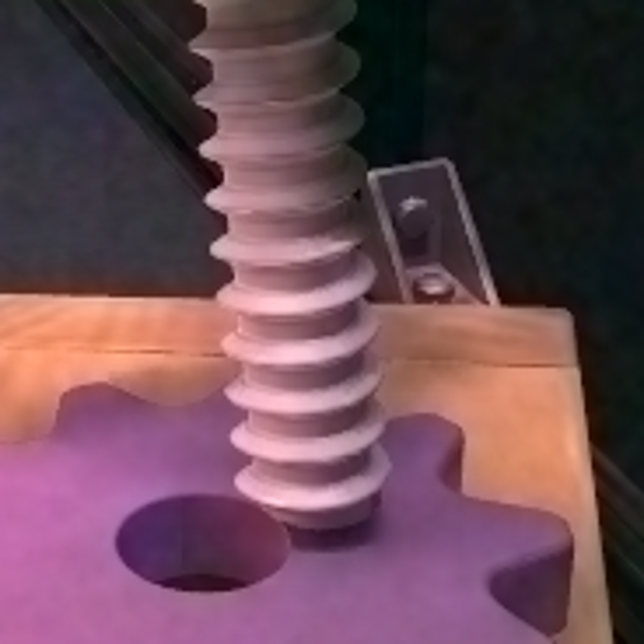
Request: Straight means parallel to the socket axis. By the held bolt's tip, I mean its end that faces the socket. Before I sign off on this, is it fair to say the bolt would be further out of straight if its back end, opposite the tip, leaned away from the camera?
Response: Yes

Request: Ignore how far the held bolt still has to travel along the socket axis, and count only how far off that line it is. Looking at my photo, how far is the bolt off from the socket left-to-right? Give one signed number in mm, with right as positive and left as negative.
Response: +8.1 mm

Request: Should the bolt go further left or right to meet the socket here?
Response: left

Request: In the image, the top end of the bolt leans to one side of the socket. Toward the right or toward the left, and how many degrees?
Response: Toward the left, 4.6°

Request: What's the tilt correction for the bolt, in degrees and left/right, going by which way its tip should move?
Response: 4.6° left

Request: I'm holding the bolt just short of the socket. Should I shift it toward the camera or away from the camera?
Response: I should shift it toward the camera.
